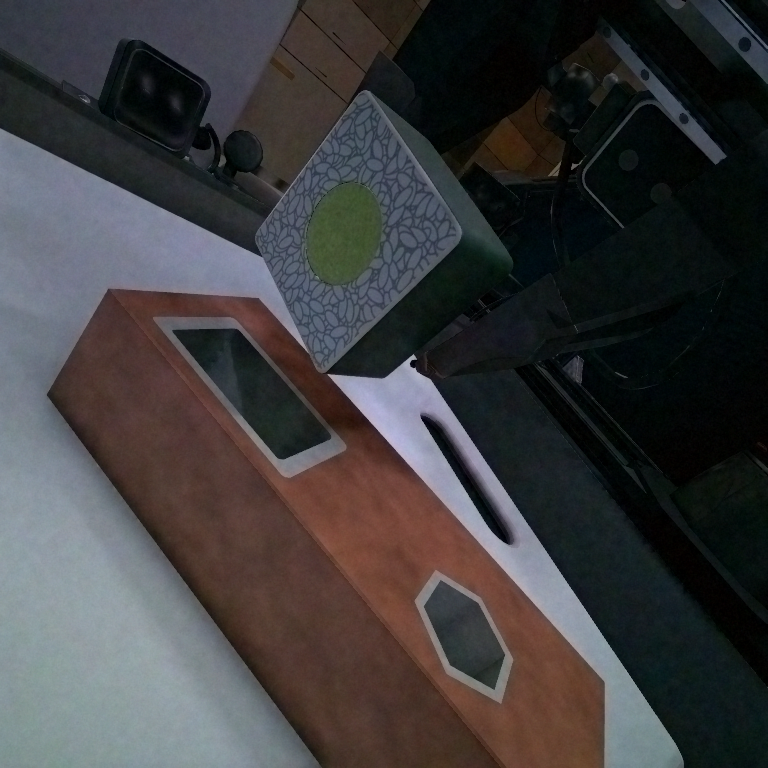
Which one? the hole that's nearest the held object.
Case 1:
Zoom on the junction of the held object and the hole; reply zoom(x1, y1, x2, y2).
zoom(120, 70, 560, 510)
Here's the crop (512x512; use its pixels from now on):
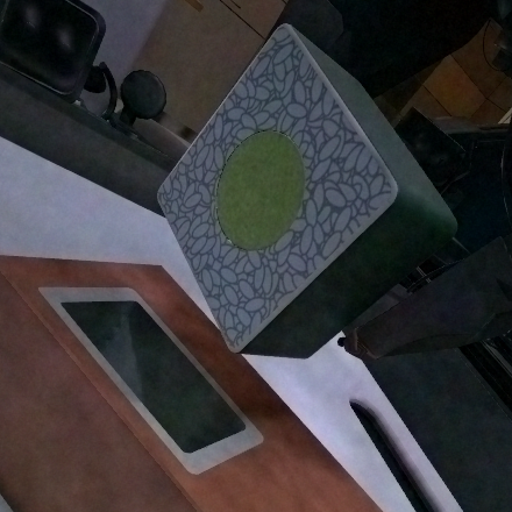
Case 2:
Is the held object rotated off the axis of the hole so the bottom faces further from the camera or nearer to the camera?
further
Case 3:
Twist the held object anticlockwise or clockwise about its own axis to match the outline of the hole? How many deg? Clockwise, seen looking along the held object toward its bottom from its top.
14 deg anticlockwise
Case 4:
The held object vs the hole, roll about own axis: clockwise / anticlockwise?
clockwise
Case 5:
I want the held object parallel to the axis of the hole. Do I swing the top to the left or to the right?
left
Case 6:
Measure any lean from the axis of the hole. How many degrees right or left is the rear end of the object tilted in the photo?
5° right.
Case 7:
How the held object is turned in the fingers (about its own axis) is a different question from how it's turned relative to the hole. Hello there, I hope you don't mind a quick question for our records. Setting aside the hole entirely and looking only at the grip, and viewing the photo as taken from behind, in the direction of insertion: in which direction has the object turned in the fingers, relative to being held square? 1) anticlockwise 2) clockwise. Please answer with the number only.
2
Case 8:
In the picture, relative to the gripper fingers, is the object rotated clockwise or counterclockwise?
It's rotated clockwise.
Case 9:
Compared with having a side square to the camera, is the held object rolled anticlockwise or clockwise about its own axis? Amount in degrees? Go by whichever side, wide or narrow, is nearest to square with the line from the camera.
36 deg clockwise
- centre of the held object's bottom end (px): (229, 279)
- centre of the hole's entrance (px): (158, 368)
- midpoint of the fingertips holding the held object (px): (282, 261)
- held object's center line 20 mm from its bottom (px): (303, 205)
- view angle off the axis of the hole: 60 deg
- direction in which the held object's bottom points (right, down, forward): [-0.68, 0.56, 0.46]
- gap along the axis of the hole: 24.1 mm
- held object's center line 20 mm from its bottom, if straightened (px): (297, 194)
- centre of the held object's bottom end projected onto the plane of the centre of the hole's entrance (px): (159, 368)
